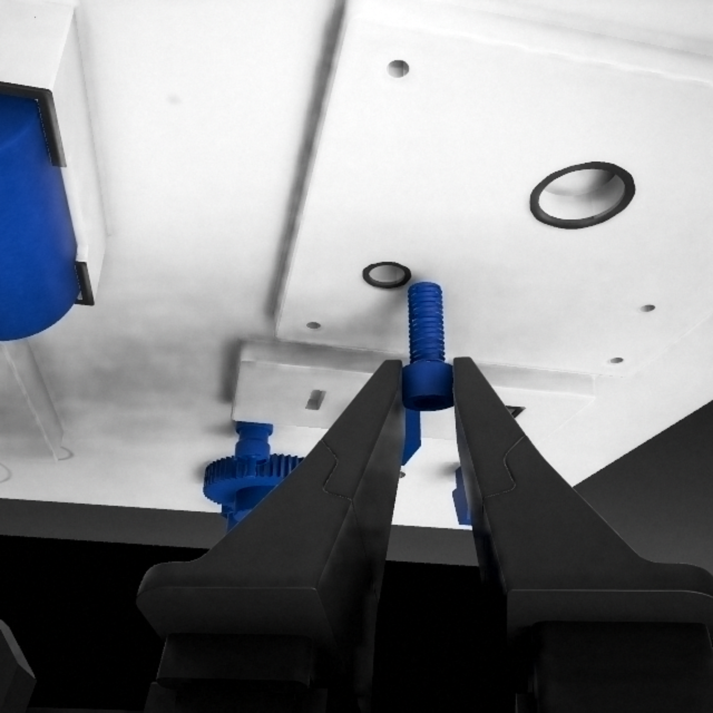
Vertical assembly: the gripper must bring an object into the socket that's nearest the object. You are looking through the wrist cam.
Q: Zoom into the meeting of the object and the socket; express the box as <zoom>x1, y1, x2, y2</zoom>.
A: <zoom>320, 250, 530, 460</zoom>
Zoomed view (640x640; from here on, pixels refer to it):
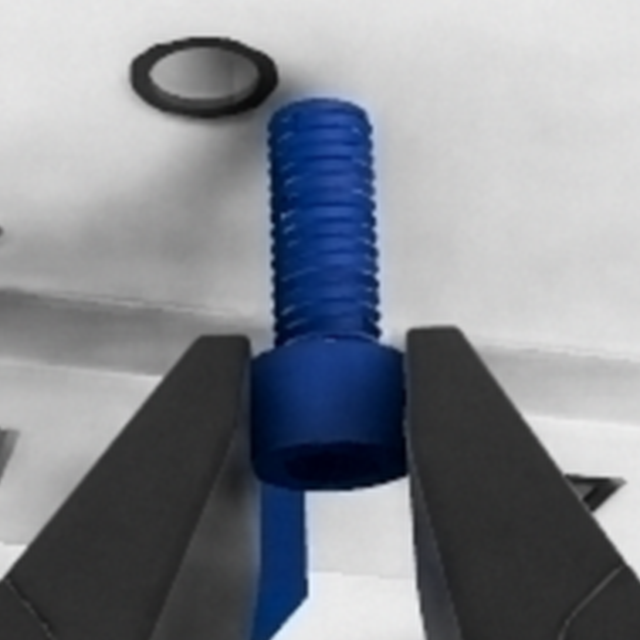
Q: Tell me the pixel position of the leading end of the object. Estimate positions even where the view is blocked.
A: [319, 121]
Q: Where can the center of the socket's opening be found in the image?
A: [204, 78]
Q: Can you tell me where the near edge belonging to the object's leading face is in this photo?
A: [320, 98]
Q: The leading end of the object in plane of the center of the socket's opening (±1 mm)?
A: No
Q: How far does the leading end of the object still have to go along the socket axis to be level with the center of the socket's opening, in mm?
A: 5 mm
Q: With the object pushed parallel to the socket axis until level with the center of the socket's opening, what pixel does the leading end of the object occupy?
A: [317, 69]
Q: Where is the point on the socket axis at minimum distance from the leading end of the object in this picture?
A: [204, 130]
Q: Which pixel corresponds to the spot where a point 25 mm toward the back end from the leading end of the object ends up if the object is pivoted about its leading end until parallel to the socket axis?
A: [328, 413]
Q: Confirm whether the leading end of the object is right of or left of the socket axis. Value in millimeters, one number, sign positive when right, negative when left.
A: 9
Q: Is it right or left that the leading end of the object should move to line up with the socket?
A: Left
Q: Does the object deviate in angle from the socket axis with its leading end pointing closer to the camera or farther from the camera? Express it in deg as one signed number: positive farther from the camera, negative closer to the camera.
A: -6
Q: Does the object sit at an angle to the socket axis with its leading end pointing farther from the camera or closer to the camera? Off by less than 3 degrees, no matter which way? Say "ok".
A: Closer
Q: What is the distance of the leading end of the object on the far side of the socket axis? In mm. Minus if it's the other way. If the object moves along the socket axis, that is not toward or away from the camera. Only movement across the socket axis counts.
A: -1
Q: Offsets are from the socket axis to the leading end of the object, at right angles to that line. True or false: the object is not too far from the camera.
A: True
